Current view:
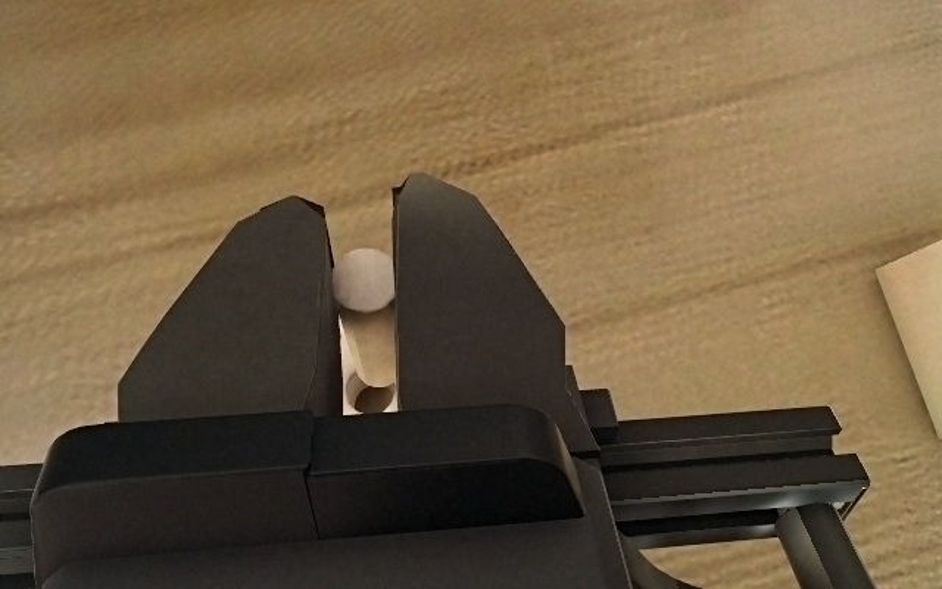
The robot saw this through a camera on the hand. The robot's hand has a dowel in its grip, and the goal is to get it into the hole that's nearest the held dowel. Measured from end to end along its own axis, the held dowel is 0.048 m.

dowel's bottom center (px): (379, 364)
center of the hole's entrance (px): (370, 390)
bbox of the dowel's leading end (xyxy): [355, 341, 403, 387]
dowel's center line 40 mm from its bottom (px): (367, 297)
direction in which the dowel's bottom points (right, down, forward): [-0.07, 0.33, 0.94]
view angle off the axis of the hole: 12°
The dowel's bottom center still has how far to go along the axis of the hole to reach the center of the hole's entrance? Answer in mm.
Hard to tell when looking along the axis: probably 0 to 16 mm. A side view would settle it.
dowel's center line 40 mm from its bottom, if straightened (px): (365, 300)
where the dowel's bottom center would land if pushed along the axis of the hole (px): (380, 369)
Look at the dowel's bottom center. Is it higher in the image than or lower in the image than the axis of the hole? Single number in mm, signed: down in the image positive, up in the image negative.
-4.2
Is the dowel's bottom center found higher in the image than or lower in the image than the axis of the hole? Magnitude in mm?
higher, 4.2 mm
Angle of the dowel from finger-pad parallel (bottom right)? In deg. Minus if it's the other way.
0
